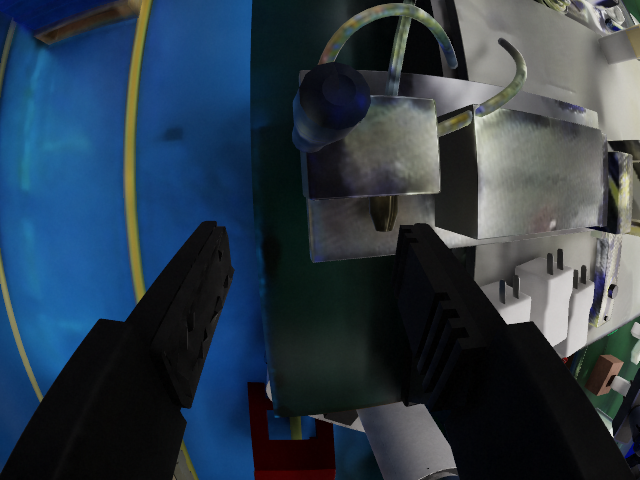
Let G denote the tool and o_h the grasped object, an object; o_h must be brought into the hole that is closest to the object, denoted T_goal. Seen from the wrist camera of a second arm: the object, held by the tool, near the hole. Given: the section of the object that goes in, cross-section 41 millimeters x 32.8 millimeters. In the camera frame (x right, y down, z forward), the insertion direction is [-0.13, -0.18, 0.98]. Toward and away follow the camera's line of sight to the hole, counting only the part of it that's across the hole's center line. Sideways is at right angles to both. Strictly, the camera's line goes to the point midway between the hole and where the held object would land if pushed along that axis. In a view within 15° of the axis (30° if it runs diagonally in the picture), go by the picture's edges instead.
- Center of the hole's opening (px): [611, 380]
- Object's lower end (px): [614, 381]
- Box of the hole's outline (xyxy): [605, 374, 616, 387]
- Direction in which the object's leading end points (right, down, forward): [-0.18, -0.15, 0.97]
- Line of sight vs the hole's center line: 71 deg
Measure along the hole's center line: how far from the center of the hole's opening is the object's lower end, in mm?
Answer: Can't tell exactly at this size: about 0 to 72 mm. A closer look would settle it.
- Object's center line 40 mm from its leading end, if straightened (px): [624, 388]
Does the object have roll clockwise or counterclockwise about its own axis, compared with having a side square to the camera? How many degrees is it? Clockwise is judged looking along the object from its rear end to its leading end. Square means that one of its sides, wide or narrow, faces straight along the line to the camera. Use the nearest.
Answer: Can't tell exactly from this view: somewhere between 5 deg clockwise and 24 deg counterclockwise. A closer look or another angle would help.
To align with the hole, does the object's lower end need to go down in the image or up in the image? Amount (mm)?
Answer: Unclear from this view: somewhere between 6.0 mm up and 5.0 mm down. I'd look again from closer, or from another side.
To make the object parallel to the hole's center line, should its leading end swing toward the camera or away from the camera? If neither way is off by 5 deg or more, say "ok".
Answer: ok
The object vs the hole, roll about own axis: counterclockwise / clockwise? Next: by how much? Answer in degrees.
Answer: Unclear from this view: probably between 11 deg clockwise and 18 deg counterclockwise. A closer look or another angle would help.
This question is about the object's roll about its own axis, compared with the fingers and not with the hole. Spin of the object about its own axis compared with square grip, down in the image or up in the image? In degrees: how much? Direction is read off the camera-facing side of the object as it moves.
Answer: Can't tell exactly from this view: somewhere between 13 deg up and 17 deg down. I'd look again from closer, or from another side.
